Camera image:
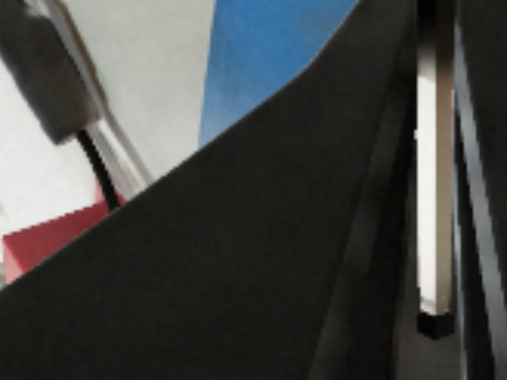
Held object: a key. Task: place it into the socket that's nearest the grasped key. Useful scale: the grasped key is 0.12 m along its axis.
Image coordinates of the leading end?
(435, 306)

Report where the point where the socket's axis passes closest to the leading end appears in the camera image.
(435, 322)

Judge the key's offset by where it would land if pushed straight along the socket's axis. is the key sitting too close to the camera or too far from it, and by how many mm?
too far from the camera, 3.4 mm

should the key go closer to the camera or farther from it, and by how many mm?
closer to the camera, 3.4 mm

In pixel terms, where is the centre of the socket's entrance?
(435, 324)

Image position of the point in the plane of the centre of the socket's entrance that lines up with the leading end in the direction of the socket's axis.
(435, 308)

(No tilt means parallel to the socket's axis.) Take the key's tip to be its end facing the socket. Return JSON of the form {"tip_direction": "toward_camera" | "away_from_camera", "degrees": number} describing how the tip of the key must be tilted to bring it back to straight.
{"tip_direction": "toward_camera", "degrees": 9}

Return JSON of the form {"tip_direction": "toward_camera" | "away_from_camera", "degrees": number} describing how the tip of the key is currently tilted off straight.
{"tip_direction": "away_from_camera", "degrees": 9}

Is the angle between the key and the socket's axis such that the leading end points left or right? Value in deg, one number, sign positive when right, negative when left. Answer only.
0
